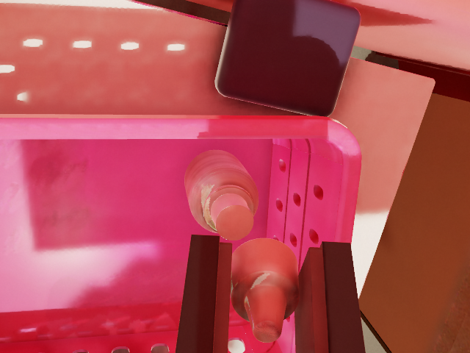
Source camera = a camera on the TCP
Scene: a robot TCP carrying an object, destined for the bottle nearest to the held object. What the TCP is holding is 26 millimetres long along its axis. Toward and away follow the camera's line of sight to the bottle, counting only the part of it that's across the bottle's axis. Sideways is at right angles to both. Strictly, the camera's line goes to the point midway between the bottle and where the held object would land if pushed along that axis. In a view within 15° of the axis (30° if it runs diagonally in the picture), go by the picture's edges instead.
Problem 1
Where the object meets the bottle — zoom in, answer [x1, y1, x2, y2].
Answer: [140, 163, 330, 353]
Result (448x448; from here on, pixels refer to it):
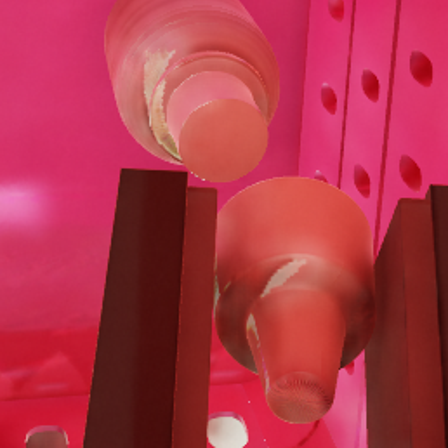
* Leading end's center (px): (290, 242)
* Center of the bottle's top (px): (223, 141)
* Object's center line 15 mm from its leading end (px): (295, 328)
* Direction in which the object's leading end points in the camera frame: [0.01, -0.45, 0.89]
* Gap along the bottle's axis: 30.8 mm
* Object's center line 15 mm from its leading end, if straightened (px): (324, 310)
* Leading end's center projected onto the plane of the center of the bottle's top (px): (238, 136)
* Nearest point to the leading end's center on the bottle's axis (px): (272, 248)
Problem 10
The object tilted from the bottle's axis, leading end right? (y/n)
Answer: Yes
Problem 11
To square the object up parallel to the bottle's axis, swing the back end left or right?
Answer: Right
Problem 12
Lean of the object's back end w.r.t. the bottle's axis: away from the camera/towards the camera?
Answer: Away
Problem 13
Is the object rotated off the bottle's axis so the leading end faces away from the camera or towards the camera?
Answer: Towards
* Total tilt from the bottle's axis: 14 degrees
